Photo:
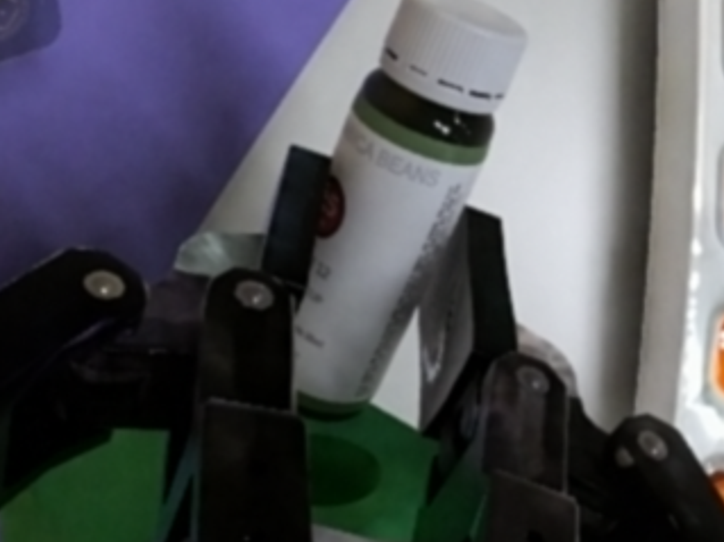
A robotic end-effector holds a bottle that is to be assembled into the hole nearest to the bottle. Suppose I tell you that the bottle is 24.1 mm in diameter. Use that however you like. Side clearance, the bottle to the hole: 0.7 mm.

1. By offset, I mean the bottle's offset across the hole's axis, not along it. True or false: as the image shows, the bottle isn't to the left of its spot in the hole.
False
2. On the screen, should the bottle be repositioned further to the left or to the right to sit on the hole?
It should be repositioned further to the right.
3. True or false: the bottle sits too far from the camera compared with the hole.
True
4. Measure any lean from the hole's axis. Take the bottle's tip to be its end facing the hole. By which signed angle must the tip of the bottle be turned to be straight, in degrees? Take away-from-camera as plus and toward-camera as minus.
-9°
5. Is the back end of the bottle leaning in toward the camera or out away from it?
toward
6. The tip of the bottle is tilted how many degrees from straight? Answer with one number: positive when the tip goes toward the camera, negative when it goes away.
-9°
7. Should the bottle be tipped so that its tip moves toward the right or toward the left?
Its tip should move toward the right.
